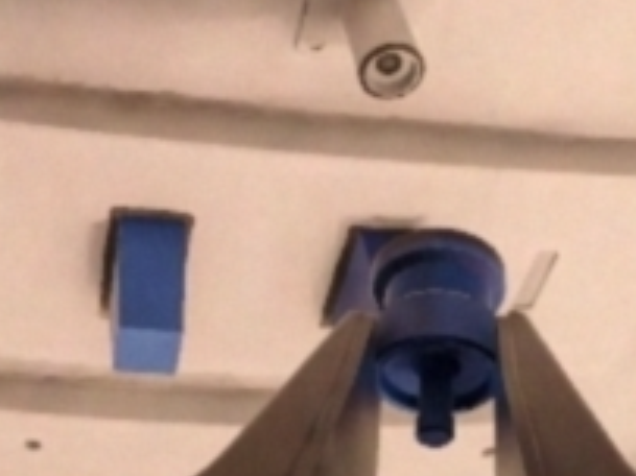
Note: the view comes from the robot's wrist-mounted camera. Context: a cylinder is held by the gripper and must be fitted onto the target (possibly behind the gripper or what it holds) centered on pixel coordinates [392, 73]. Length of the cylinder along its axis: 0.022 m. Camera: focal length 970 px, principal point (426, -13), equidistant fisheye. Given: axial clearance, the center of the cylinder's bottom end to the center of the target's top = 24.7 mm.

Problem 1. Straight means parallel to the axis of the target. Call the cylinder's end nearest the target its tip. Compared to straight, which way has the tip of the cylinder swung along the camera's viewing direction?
Away from the camera

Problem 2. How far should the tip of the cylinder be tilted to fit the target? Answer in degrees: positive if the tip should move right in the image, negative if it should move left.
-14°
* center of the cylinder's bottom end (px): (438, 271)
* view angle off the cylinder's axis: 46 deg

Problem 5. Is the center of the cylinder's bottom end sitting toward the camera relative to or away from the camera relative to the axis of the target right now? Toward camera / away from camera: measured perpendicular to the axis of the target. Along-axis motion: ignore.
away
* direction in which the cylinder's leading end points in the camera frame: [0.03, -0.49, 0.87]
